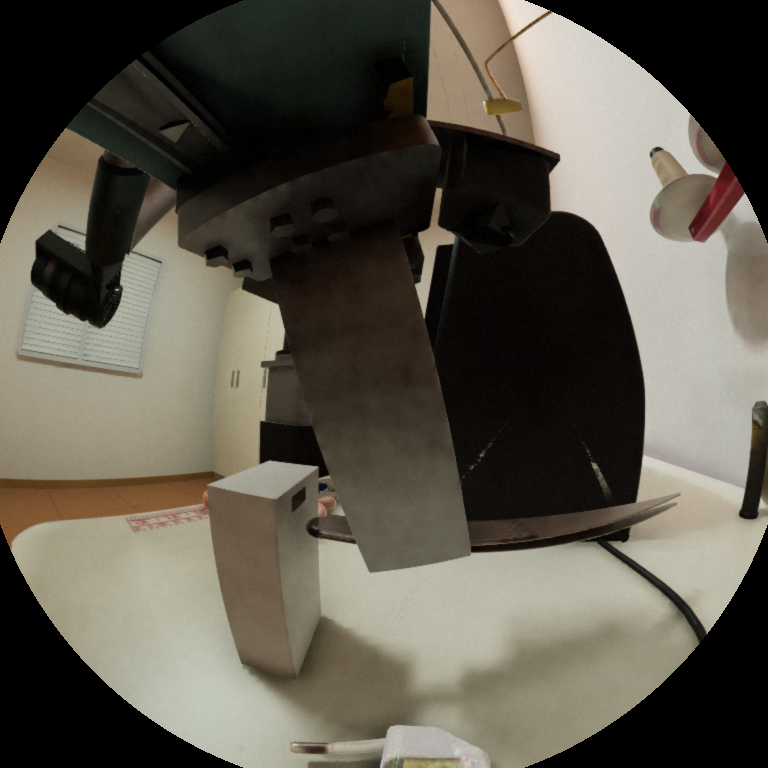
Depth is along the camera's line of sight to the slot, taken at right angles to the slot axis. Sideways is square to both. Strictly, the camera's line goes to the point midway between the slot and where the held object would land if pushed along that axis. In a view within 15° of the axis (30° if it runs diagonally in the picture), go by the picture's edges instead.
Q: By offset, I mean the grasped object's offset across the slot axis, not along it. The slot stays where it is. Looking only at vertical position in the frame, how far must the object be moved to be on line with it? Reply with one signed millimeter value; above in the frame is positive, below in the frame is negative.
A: +7 mm

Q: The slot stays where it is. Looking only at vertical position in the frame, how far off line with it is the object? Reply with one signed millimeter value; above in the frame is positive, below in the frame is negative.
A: -7 mm

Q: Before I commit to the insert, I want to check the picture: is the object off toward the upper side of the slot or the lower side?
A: It's off toward the lower side in the picture.
